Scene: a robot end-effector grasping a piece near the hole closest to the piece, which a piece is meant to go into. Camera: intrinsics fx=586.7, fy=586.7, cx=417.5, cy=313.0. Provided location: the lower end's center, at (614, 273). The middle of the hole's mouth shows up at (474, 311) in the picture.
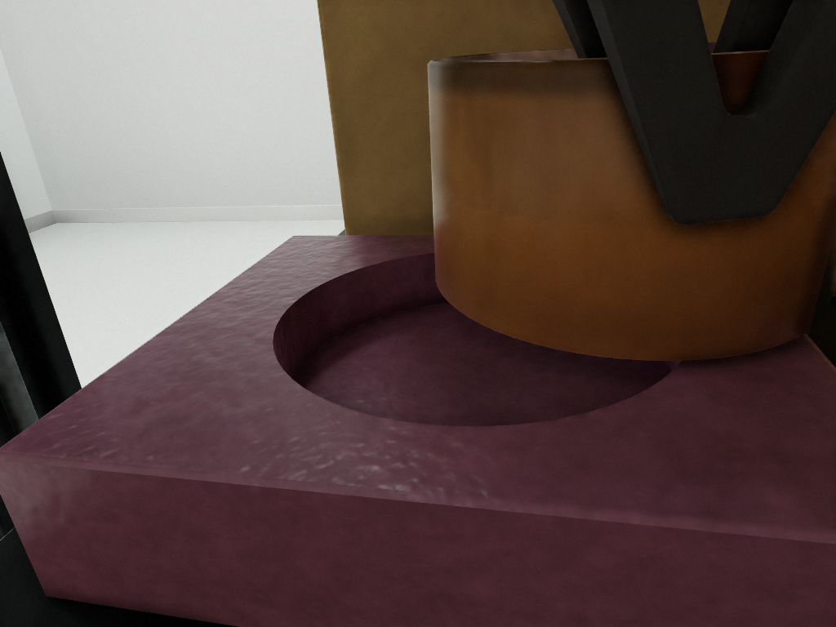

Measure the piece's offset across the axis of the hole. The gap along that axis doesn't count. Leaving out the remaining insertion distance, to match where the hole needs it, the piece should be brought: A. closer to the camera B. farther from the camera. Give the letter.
A
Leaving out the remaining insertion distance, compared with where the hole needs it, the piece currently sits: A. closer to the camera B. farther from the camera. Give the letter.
B
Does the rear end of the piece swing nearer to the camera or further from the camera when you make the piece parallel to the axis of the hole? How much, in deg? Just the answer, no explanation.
1 degree further
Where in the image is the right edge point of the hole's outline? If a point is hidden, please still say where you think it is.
(687, 316)
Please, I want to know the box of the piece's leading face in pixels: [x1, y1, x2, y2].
[435, 222, 828, 362]
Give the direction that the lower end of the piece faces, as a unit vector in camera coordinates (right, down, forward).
[0.05, 0.91, 0.42]
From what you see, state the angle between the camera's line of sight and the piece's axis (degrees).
69
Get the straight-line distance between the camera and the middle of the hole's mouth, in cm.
12.6 cm
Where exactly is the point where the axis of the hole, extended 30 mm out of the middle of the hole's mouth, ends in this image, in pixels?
(470, 169)
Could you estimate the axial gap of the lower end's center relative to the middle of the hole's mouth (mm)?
1.4
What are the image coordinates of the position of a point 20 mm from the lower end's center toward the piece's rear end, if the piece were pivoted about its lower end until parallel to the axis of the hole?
(620, 187)
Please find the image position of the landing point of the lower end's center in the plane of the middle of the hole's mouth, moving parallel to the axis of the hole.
(614, 279)
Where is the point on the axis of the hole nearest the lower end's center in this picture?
(473, 305)
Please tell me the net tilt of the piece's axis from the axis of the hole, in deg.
1
